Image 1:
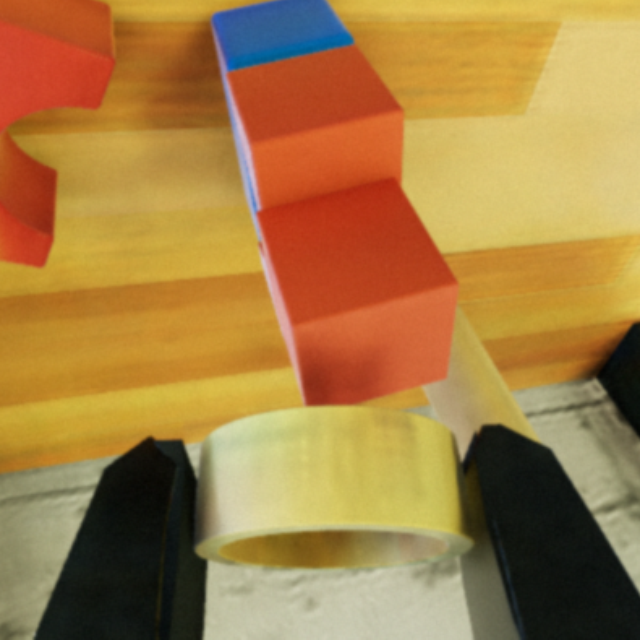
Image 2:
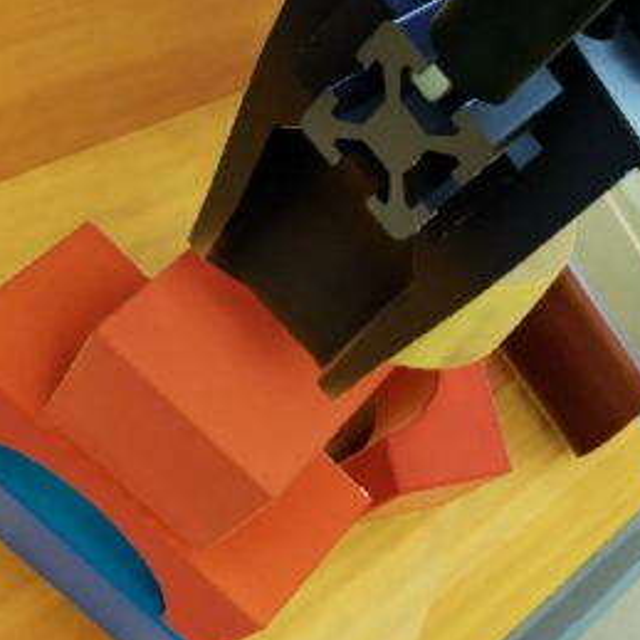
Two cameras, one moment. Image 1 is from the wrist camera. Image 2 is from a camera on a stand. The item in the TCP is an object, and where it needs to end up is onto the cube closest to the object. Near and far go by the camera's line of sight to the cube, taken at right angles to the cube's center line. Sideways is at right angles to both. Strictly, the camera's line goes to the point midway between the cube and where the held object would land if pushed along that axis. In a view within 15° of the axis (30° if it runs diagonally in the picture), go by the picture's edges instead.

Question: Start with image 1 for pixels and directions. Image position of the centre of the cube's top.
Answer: (378, 357)

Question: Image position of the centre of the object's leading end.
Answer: (327, 450)

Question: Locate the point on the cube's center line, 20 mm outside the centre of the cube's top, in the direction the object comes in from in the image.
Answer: (422, 459)

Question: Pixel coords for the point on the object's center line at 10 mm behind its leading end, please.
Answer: (330, 517)

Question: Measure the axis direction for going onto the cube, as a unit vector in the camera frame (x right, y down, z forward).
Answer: [-0.23, -0.67, 0.71]

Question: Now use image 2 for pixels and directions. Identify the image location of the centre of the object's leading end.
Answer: (373, 236)

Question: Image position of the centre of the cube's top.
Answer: (260, 345)

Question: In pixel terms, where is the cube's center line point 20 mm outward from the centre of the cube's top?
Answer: (324, 280)

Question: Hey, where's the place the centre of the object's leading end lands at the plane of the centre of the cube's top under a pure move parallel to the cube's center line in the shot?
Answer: (325, 284)

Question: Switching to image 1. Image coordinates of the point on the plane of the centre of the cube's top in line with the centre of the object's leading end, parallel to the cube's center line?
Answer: (304, 377)

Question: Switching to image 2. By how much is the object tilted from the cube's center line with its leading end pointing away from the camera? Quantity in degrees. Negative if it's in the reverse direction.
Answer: -14

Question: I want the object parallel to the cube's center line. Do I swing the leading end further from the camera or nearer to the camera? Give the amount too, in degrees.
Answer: further, 14°

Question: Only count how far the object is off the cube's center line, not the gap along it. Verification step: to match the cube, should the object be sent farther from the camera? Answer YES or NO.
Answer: NO

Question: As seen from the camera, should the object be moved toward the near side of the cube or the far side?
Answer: near
